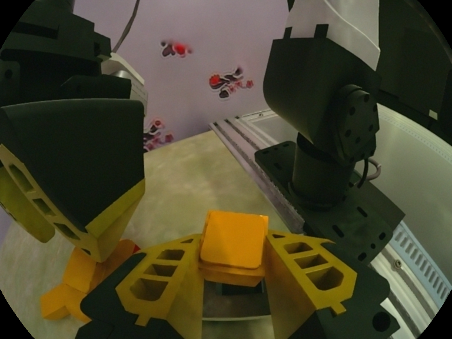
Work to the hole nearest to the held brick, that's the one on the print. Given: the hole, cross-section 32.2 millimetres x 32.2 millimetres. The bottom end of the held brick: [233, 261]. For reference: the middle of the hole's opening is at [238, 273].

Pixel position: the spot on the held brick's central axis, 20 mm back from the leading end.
[233, 252]

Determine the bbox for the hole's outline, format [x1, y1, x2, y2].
[215, 251, 263, 295]

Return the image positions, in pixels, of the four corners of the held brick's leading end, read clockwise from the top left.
[214, 237], [259, 242], [255, 286], [205, 280]

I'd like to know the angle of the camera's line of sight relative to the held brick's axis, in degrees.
15

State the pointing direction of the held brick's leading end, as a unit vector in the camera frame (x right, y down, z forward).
[0.04, 0.71, 0.71]

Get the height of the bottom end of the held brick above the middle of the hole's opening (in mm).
12

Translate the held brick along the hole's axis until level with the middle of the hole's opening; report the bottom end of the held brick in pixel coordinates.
[235, 267]

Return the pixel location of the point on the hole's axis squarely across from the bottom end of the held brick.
[237, 268]

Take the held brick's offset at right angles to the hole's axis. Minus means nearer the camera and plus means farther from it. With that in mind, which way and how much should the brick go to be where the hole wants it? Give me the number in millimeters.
-5 mm

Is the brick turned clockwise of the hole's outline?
Yes.

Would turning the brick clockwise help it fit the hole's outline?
No.

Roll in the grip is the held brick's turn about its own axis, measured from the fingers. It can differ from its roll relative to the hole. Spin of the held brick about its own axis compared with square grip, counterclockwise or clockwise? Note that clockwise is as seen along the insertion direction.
clockwise

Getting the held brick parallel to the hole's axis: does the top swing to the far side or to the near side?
far side

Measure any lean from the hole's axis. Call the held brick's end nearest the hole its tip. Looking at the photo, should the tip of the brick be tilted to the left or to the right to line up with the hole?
To the right.
